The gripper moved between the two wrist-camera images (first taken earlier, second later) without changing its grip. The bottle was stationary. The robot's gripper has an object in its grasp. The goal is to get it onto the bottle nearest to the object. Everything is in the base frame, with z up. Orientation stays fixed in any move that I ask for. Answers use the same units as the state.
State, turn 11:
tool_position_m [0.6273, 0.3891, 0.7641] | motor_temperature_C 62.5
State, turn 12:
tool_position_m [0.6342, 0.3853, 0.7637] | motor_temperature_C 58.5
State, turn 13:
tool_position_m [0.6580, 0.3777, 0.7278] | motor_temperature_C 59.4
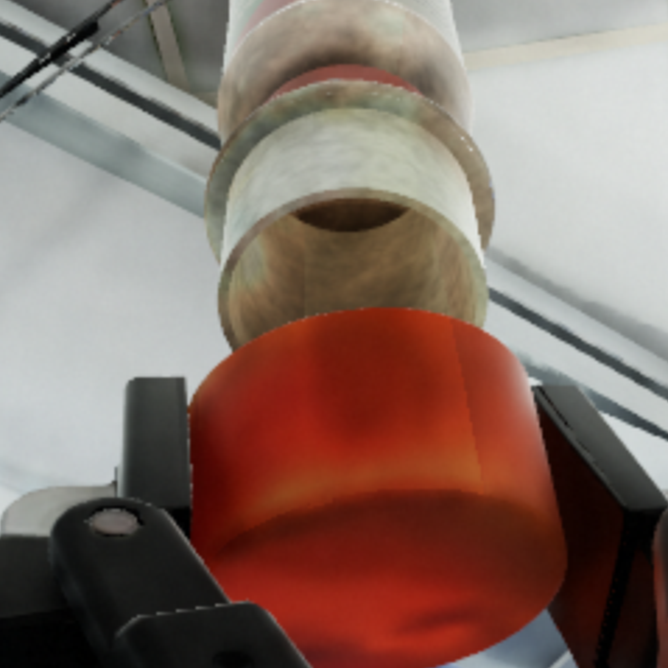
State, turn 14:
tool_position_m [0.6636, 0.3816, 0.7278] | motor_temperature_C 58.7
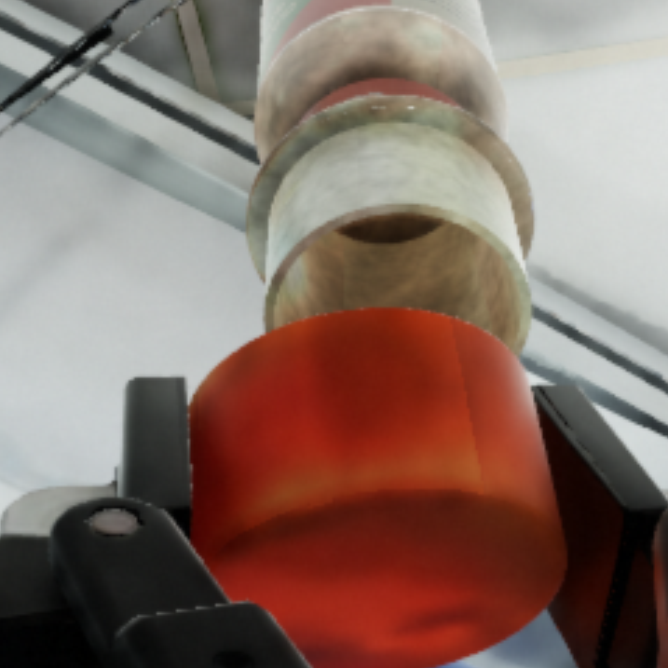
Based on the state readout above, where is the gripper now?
[0.6636, 0.3816, 0.7278]
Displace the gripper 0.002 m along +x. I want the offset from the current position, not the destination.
[0.0020, 0.0000, 0.0000]
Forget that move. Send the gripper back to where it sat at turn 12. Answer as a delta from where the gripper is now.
[-0.0294, 0.0037, 0.0359]
